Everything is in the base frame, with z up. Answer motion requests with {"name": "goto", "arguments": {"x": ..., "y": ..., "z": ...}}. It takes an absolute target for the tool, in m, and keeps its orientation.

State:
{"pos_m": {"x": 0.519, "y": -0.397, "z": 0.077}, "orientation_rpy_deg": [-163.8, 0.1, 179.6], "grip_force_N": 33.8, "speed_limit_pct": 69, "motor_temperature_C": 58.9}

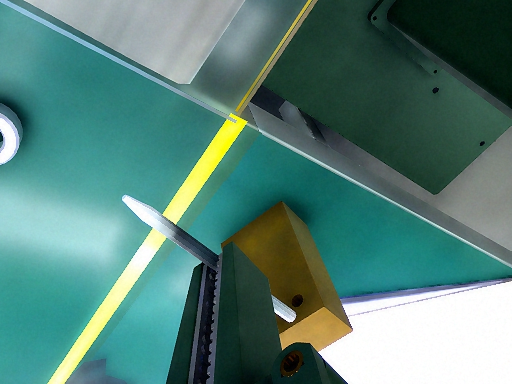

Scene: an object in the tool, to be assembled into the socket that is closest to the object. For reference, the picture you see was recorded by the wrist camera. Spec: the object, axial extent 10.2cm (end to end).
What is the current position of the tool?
{"x": 0.519, "y": -0.397, "z": 0.077}
